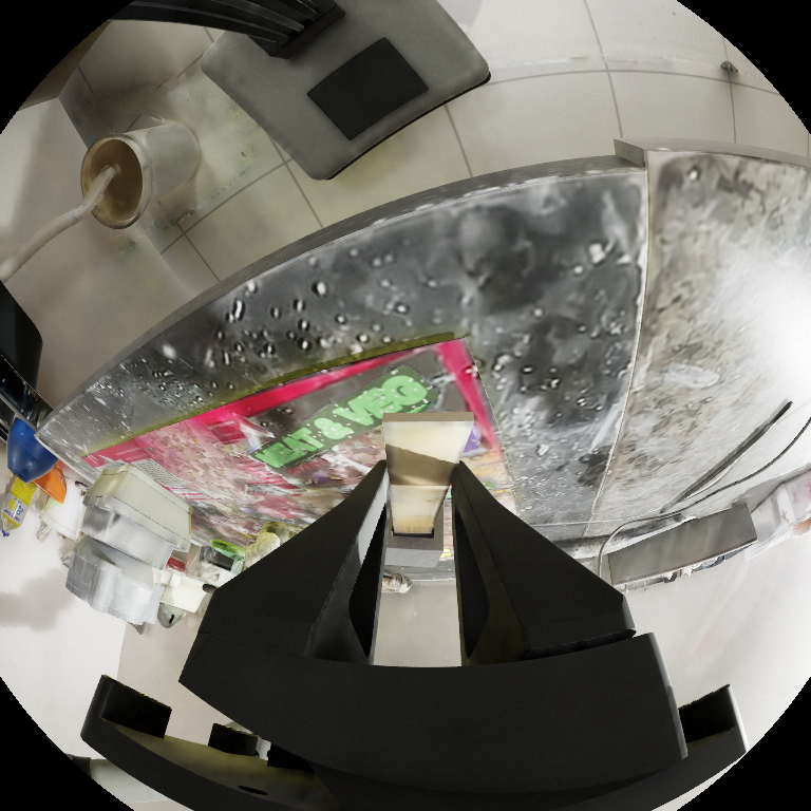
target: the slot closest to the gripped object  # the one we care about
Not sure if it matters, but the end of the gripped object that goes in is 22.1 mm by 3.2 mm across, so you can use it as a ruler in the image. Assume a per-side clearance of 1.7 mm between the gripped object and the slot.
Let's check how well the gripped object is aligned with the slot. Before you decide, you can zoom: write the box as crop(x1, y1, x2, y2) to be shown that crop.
crop(360, 450, 470, 560)
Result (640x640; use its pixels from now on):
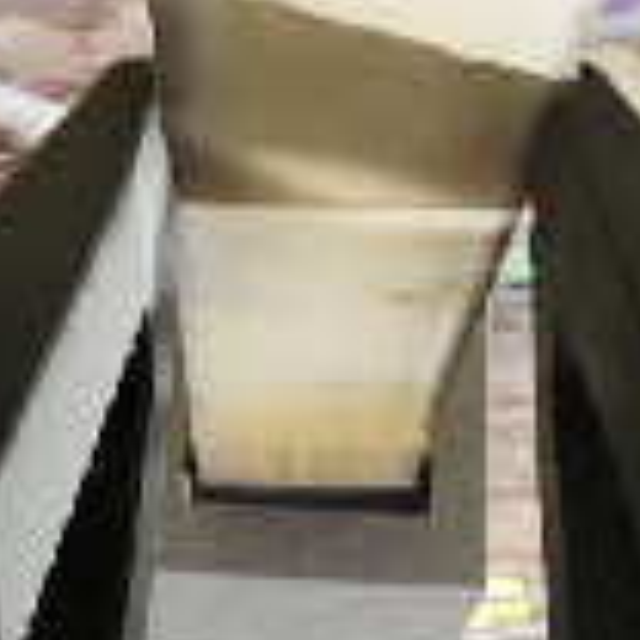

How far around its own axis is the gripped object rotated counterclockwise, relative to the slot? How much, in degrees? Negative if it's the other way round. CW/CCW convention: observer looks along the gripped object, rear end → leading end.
3

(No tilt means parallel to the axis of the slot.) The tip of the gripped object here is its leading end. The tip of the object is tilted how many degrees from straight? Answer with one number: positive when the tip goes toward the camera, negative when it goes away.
-6°

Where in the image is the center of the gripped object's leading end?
[305, 471]

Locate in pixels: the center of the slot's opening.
[307, 478]

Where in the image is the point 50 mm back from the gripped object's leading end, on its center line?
[321, 340]

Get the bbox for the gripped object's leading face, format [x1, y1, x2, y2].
[197, 454, 412, 487]

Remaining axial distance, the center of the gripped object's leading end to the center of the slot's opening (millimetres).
2.5 mm

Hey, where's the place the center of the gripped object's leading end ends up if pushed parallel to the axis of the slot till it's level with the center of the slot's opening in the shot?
[304, 478]

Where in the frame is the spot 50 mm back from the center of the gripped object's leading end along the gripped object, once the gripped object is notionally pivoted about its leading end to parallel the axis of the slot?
[334, 278]
